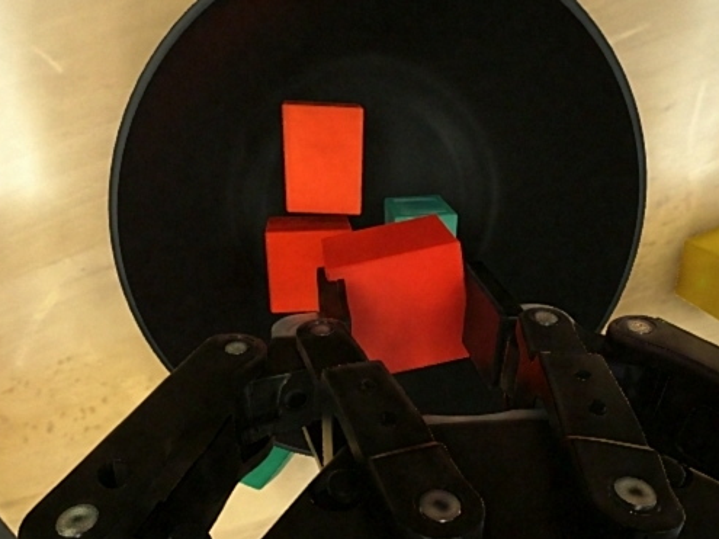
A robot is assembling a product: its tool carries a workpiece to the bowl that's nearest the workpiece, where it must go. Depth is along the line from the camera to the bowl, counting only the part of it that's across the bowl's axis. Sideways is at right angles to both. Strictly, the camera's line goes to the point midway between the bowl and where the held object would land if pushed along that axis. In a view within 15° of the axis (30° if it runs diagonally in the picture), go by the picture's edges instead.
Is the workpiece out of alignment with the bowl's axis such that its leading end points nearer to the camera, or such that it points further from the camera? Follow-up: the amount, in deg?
nearer, 3 degrees
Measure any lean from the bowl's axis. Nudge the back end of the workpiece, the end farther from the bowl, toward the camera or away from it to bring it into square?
Toward the camera
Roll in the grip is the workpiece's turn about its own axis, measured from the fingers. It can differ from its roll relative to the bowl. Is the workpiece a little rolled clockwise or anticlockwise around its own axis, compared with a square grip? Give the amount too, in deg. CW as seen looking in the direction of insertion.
anticlockwise, 12 degrees
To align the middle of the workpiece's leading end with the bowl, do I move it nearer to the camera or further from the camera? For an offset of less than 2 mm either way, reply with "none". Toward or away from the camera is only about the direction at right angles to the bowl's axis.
nearer
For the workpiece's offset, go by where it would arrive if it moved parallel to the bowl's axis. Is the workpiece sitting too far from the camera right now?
Yes
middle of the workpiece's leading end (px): (388, 278)
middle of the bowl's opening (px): (381, 251)
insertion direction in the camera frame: [-0.05, -0.45, 0.89]
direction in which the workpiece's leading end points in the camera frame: [-0.07, -0.49, 0.87]
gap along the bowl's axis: 1 mm
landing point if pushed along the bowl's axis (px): (387, 277)
